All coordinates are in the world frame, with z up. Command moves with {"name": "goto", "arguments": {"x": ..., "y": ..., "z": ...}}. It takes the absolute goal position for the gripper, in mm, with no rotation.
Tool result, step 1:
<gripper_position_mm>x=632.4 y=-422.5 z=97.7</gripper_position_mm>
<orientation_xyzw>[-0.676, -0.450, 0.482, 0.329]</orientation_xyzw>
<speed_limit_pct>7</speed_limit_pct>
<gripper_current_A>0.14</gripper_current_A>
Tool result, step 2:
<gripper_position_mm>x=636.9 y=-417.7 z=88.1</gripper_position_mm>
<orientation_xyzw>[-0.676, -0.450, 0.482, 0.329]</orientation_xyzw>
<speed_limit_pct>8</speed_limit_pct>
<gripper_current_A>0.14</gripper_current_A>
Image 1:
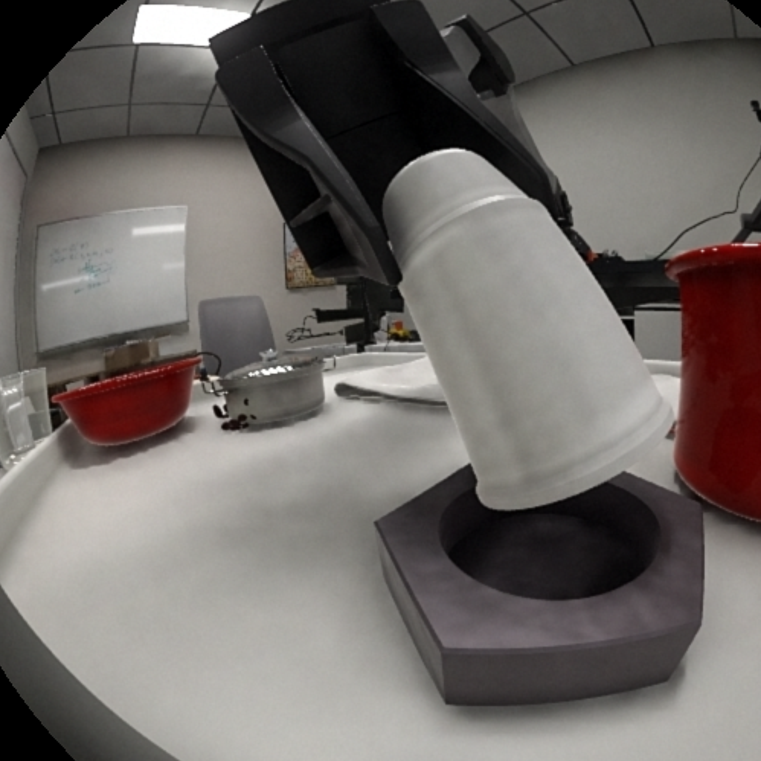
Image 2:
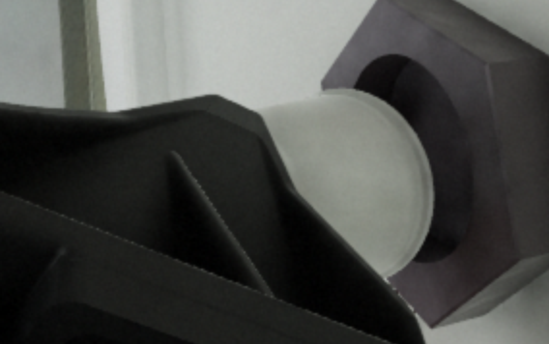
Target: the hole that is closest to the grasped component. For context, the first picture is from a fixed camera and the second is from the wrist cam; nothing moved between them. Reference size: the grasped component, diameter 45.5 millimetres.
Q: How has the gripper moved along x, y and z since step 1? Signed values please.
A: x=4.5 y=4.8 z=-9.6
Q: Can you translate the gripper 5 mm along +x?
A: {"name": "goto", "arguments": {"x": 641.9, "y": -417.7, "z": 88.1}}
